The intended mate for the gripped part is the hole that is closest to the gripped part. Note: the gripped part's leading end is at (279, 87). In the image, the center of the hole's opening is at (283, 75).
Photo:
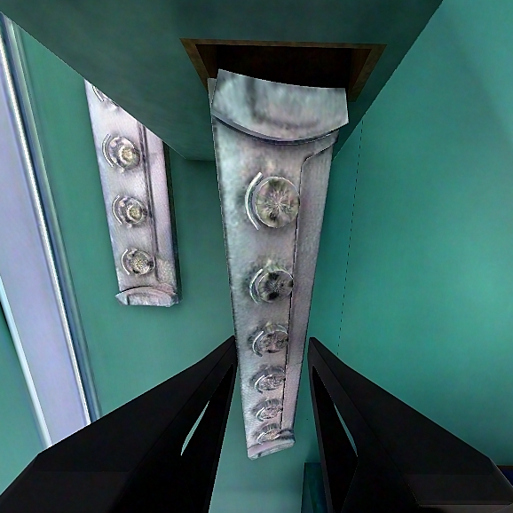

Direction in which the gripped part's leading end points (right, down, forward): [0.03, -0.86, -0.51]
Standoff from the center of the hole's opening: 5.0 mm
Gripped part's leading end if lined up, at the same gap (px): (282, 96)
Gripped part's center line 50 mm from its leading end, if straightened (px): (275, 266)
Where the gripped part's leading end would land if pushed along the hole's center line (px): (280, 65)

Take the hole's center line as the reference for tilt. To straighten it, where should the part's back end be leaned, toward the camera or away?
It should be leaned toward the camera.

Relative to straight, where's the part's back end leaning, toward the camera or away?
It's leaning away from the camera.

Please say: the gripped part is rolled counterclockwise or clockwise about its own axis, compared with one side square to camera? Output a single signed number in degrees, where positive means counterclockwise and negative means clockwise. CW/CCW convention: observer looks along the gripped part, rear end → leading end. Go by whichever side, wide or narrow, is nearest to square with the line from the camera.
-15

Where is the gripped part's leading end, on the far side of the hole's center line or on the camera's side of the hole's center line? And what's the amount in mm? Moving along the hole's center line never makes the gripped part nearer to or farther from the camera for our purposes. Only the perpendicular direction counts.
Camera's side, 3.7 mm

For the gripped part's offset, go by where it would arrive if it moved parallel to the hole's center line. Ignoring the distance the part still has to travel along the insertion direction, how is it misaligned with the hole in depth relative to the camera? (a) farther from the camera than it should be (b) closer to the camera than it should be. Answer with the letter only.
b

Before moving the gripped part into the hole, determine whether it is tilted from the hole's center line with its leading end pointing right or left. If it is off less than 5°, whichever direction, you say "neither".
neither

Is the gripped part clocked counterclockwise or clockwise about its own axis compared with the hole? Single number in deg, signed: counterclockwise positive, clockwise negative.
-17

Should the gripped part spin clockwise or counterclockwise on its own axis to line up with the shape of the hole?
Counterclockwise

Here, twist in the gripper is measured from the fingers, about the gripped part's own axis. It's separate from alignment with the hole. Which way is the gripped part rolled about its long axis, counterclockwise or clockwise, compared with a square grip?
Clockwise
